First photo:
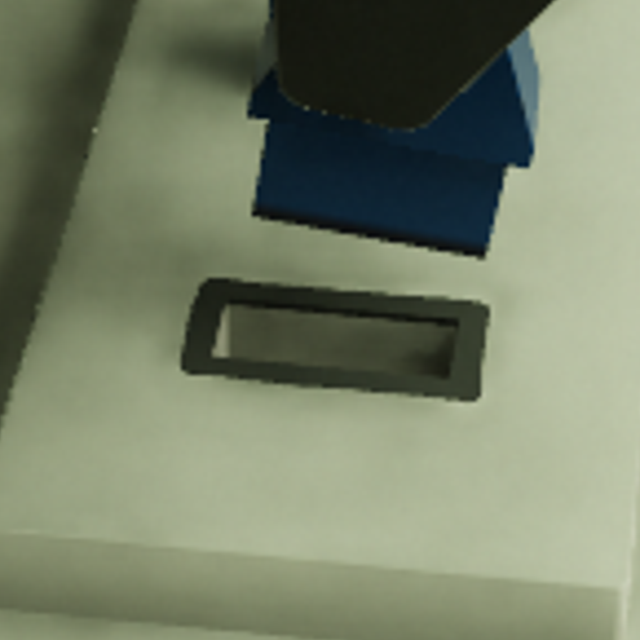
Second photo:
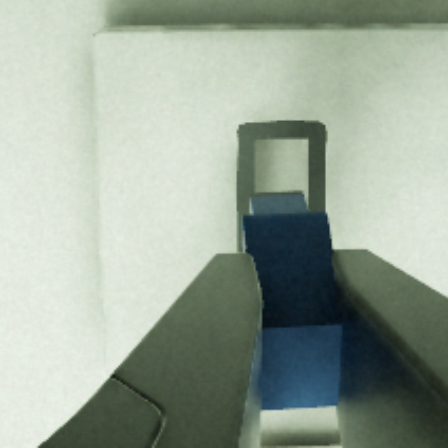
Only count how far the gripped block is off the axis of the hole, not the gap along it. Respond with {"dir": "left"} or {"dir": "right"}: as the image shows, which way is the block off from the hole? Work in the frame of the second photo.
{"dir": "left"}

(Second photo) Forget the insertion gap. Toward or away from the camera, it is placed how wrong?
Too far away from the camera

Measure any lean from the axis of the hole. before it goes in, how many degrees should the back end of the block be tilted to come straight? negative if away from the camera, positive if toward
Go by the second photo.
+8°

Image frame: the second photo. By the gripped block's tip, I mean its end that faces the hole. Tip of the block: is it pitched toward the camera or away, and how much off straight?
Toward, 8°

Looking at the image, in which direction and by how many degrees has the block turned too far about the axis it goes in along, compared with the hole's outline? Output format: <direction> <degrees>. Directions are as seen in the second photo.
counterclockwise 2
